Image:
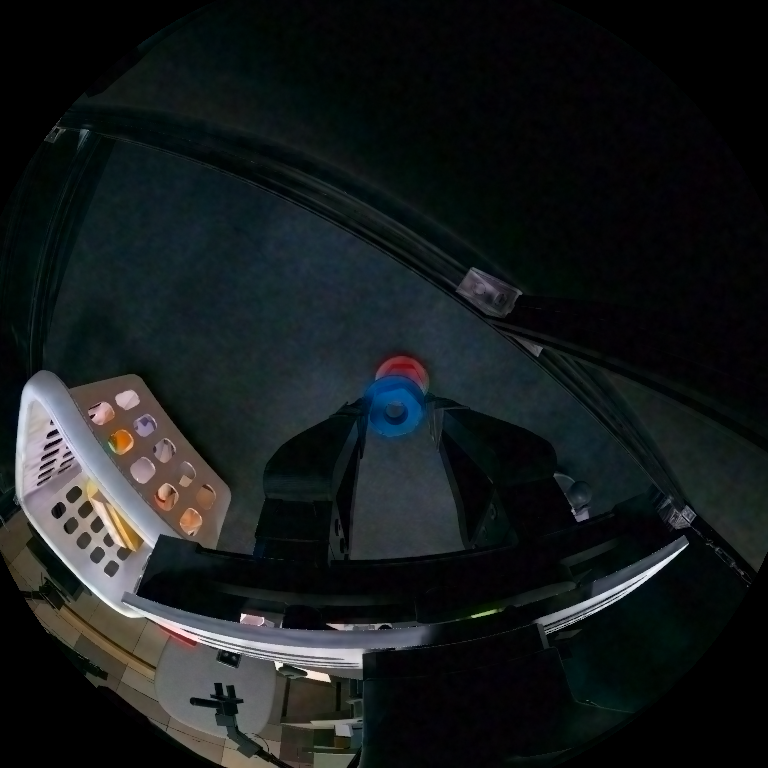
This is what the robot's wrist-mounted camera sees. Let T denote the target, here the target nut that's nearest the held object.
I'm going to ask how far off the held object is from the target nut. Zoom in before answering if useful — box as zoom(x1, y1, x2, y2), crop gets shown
zoom(330, 320, 460, 450)
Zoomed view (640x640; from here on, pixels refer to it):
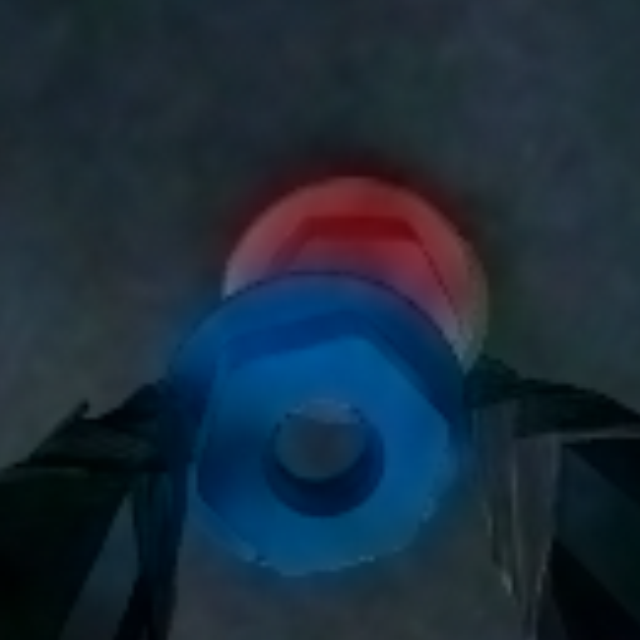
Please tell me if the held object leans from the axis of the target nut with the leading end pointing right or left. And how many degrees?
1° left
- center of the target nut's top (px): [359, 329]
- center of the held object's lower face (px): [313, 421]
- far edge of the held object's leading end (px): [354, 558]
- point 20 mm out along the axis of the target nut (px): [379, 385]
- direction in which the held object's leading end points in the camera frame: [-0.06, -0.24, 0.97]
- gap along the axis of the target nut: 25.8 mm
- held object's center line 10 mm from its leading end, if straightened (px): [321, 457]
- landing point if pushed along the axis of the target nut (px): [296, 344]
